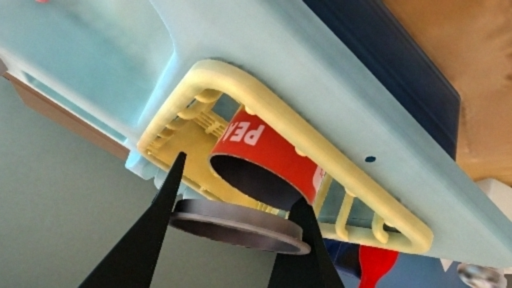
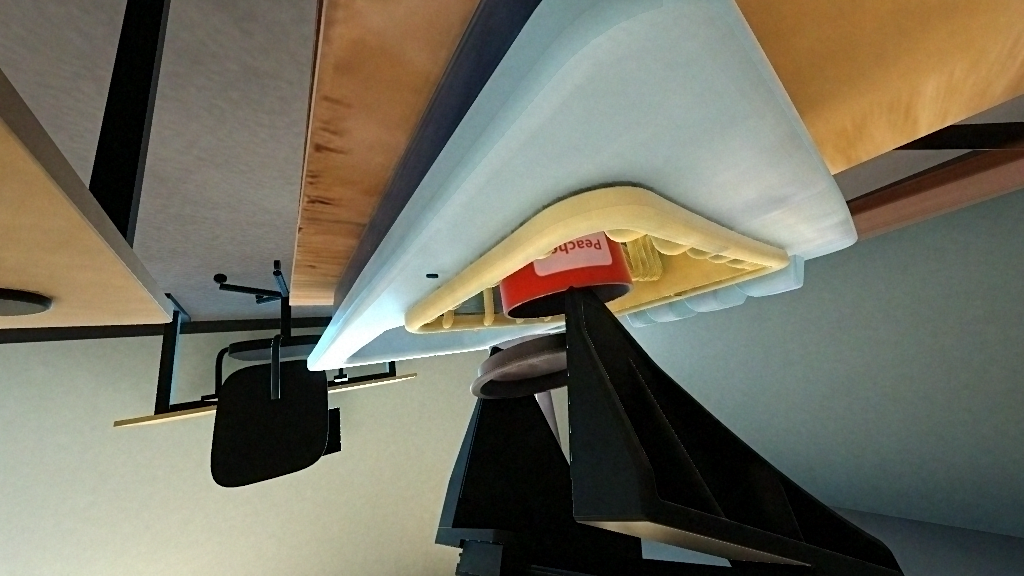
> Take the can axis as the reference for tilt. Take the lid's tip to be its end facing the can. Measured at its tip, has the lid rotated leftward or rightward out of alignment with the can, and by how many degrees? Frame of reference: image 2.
Leftward, 4.4°

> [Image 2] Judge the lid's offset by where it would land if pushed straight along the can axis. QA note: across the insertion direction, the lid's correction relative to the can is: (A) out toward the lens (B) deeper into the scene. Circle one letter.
B

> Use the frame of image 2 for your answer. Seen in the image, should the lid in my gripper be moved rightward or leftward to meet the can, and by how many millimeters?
Rightward, 17.1 mm

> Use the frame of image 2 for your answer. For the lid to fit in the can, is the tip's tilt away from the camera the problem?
Yes

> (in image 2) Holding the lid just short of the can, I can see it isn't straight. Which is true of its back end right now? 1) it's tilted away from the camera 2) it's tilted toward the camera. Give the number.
2

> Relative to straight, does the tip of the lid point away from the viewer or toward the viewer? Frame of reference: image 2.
away
